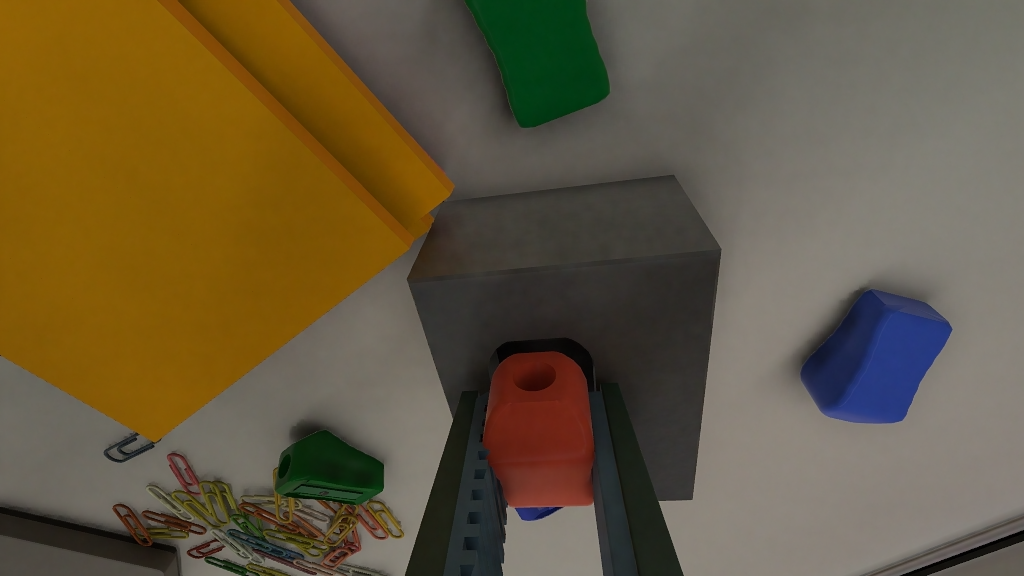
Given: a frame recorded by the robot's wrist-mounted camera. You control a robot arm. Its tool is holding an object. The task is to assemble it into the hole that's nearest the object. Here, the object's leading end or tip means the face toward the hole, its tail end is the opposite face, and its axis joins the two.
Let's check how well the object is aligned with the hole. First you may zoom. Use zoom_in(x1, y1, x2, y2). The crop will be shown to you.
zoom_in(440, 260, 690, 510)
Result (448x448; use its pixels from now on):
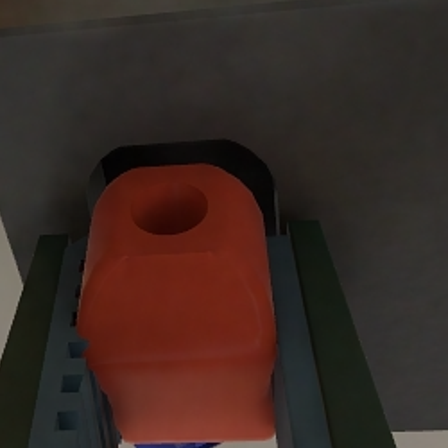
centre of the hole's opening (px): (190, 258)
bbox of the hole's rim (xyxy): [86, 139, 286, 355]
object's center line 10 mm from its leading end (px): (184, 347)
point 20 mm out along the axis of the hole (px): (189, 409)
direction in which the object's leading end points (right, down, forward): [0.06, -0.51, 0.86]
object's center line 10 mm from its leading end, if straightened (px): (184, 351)
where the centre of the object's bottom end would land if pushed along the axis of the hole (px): (185, 261)
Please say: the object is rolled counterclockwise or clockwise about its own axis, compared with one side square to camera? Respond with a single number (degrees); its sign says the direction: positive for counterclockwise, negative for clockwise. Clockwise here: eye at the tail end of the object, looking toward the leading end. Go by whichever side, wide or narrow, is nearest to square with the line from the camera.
5
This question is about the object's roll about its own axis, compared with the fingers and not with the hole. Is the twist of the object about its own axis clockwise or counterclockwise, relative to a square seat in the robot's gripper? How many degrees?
1° counterclockwise
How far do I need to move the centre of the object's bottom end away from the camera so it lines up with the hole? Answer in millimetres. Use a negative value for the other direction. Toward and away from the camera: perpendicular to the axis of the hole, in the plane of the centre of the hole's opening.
-0.5
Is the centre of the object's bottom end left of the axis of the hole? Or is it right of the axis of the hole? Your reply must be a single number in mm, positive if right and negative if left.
-0.6
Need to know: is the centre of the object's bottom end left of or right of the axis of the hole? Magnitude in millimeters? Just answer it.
0.6 mm left
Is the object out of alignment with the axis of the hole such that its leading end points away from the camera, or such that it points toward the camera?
away
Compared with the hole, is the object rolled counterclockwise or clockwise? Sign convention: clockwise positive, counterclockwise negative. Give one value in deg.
1
